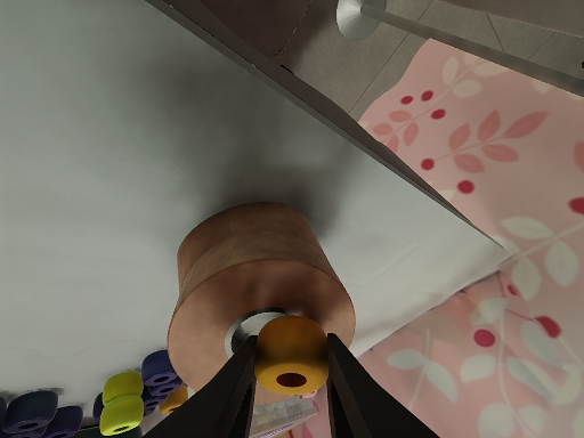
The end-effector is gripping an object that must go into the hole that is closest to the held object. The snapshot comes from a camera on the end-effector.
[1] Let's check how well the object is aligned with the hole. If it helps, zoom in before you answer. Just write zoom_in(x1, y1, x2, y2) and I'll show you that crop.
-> zoom_in(200, 228, 410, 438)
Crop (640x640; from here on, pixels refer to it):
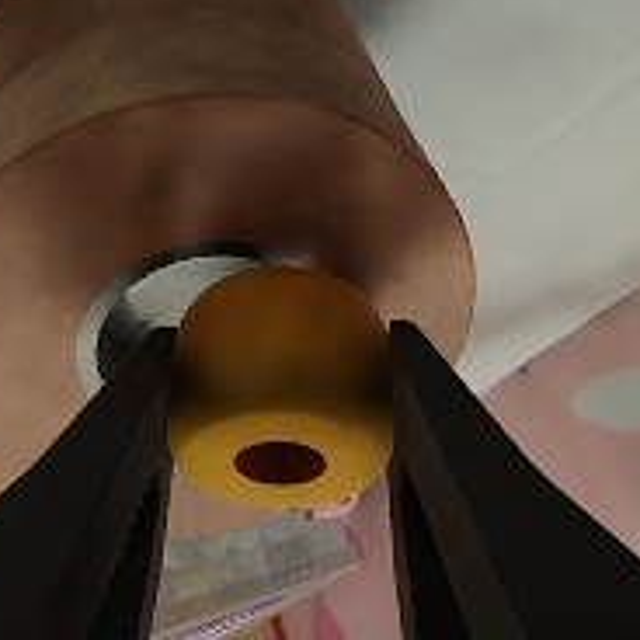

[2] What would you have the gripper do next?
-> Swing the object's back end 13° right and 12° closer to the camera, pivoting on its leading end. Shift the object 10.8 mm left and 5.0 mm farther from the camera. Then slide it straight in.
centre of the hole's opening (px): [206, 344]
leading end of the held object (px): [283, 317]
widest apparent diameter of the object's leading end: 192 px
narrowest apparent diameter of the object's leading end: 111 px
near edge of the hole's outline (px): [189, 259]
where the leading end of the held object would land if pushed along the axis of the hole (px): [278, 299]
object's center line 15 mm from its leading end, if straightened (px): [306, 413]
